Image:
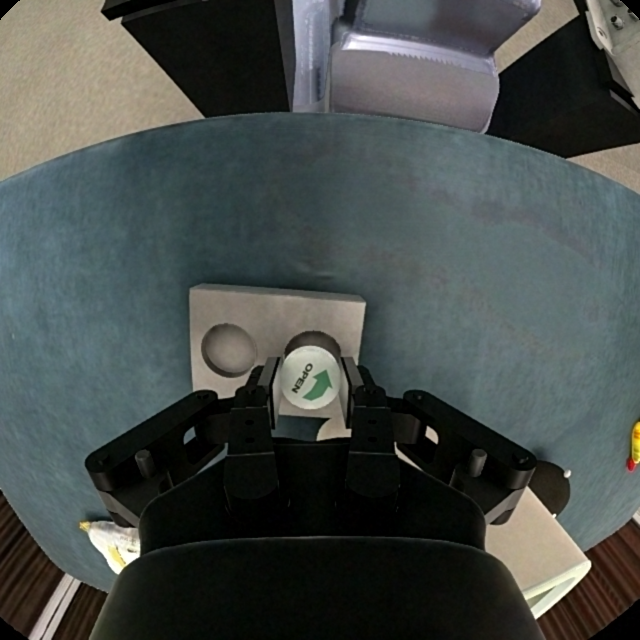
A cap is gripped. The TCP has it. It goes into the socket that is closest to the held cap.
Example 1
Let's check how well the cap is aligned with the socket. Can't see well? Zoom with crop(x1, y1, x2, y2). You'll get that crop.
crop(240, 310, 360, 430)
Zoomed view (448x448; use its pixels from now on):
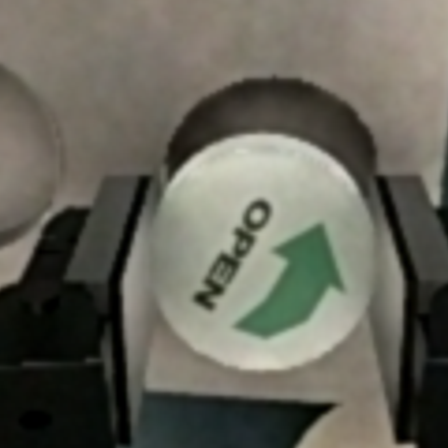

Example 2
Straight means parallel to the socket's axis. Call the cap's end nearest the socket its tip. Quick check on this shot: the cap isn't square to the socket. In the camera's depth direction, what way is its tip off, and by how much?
Away from the camera, 12.5°

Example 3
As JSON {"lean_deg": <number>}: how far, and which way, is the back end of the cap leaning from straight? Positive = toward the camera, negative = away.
{"lean_deg": 12.5}

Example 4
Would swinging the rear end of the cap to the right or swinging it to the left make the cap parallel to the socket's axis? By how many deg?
0.3° left

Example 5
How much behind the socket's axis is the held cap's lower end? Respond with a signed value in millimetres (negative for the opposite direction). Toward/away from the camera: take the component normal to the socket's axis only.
2.6

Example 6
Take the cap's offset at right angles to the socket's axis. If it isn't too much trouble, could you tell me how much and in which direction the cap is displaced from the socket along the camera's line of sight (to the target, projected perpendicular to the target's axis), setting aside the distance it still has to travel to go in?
2.6 mm away from the camera
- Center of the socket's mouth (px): x=271, y=182
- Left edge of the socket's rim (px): x=161, y=184
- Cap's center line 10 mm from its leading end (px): x=262, y=256
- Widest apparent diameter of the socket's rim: 220 px
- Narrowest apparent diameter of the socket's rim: 203 px
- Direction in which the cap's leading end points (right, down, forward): [-0.04, -0.03, 1.00]
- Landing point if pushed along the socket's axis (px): x=261, y=197
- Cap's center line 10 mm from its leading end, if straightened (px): x=262, y=271
